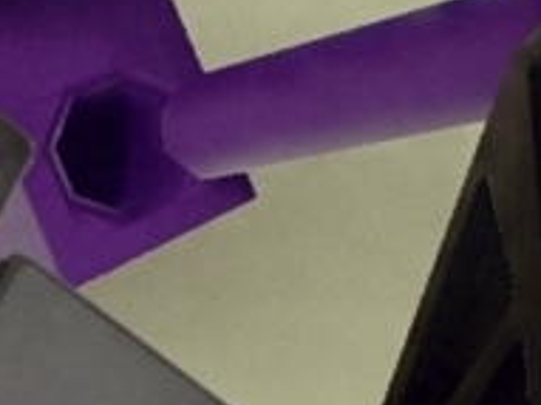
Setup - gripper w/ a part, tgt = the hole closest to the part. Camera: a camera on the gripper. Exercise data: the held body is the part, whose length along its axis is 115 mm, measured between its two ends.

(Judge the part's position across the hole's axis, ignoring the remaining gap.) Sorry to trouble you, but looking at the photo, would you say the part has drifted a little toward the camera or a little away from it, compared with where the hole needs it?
away
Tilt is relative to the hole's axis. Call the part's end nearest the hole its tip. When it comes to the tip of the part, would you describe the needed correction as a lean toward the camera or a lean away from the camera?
Away
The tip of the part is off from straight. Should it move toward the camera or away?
away
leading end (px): (197, 129)
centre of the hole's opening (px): (123, 144)
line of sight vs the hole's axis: 18°
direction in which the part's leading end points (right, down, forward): [-0.56, 0.24, 0.79]
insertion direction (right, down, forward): [-0.48, 0.24, 0.84]
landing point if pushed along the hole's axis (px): (171, 136)
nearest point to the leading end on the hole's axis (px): (148, 137)
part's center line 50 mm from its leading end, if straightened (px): (430, 61)
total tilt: 5°
